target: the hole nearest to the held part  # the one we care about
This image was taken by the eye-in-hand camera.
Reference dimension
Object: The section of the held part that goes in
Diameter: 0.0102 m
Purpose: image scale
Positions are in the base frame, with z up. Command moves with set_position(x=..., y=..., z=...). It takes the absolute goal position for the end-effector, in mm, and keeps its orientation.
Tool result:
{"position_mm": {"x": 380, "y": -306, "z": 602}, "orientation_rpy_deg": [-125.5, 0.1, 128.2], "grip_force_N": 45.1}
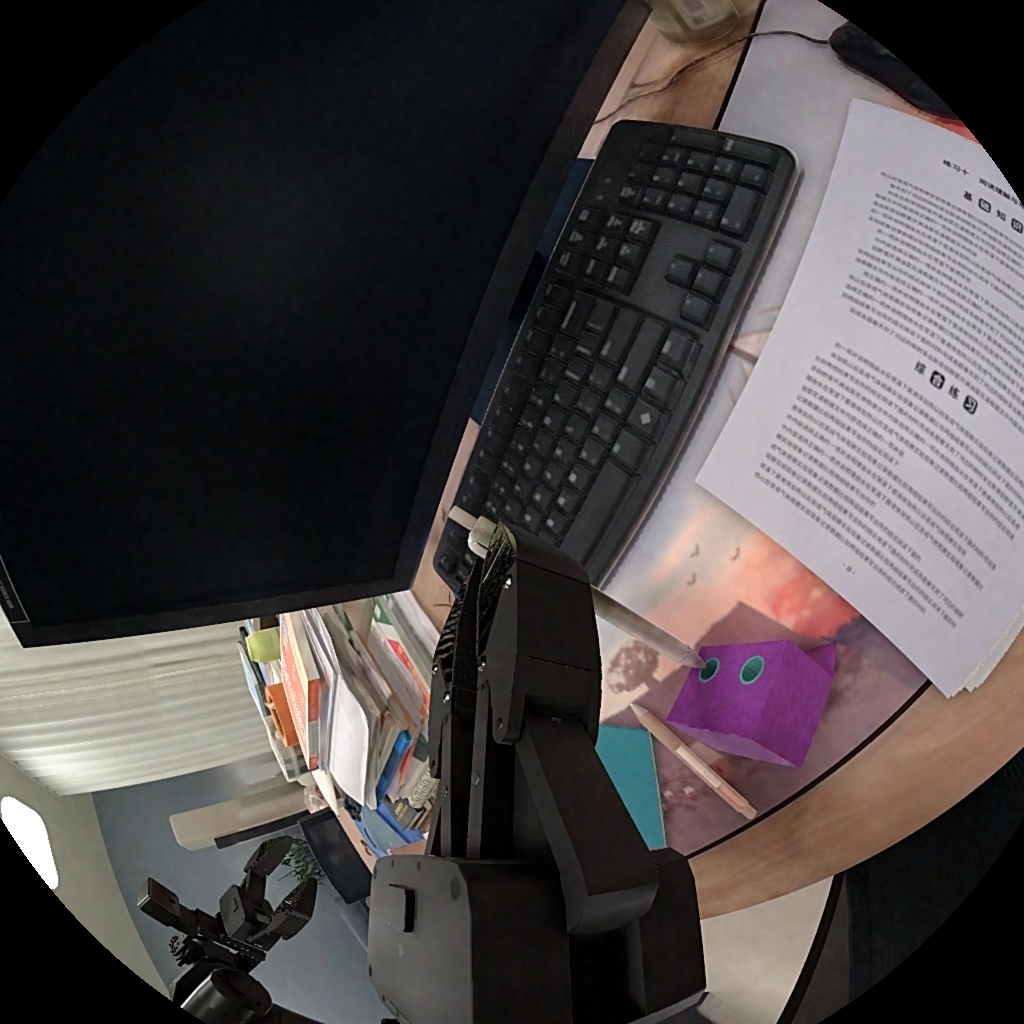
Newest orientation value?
[-125.5, 0.1, 128.2]
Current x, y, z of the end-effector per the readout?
{"x": 380, "y": -306, "z": 602}
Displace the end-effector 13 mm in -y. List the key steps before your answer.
Now at {"x": 380, "y": -306, "z": 602}
Move by {"x": 0, "y": -13, "z": 0}
x: 380 + 0 = 380
y: -306 - 13 = -319
z: 602 + 0 = 602
Answer: set_position(x=380, y=-319, z=602)
